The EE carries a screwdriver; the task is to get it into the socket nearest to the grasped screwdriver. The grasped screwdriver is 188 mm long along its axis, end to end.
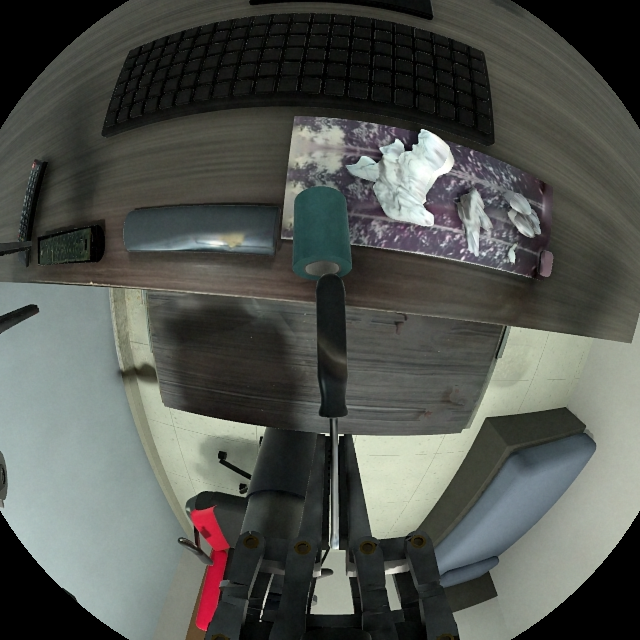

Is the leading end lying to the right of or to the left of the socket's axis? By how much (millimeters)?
right, 5 mm

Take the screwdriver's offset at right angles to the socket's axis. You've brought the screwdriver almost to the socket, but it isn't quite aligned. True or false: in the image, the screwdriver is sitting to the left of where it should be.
False

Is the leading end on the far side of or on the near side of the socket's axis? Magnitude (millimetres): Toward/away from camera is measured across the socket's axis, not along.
far side, 8 mm

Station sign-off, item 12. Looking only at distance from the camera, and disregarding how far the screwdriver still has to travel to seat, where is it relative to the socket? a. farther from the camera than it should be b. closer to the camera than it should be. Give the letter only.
a

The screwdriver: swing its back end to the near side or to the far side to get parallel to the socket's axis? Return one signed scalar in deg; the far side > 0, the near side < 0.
-2
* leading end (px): (329, 274)
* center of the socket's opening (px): (322, 269)
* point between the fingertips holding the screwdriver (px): (334, 449)
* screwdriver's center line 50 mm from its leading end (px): (332, 352)
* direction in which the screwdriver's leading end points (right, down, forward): [-0.02, -0.98, 0.20]
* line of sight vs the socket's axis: 65°

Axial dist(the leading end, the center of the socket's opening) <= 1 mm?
yes
